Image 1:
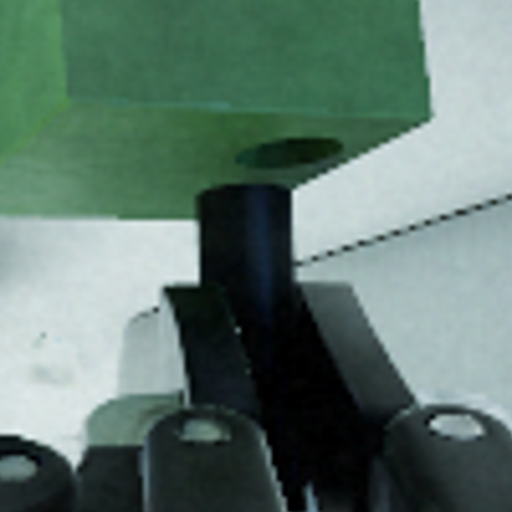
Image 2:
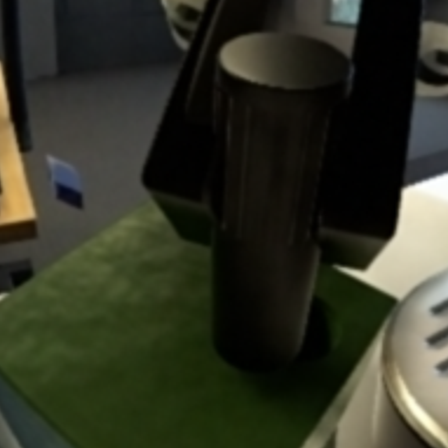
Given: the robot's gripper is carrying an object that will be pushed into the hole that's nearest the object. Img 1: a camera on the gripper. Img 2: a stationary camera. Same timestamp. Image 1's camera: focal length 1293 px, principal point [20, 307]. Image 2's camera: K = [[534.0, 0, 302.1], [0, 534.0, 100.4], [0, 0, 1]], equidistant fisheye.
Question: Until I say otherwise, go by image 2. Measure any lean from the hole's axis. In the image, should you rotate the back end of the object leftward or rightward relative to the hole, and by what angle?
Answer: Rightward, 3.2°
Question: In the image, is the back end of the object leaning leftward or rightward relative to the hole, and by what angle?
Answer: Leftward, 3.2°
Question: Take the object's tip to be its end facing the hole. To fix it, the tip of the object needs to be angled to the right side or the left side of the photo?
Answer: It needs to be angled to the left side.
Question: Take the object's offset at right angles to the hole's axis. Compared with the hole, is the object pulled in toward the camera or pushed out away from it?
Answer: Pulled in
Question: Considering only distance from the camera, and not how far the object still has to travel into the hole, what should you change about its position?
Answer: Move it farther from the camera
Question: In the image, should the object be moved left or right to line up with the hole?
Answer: Right
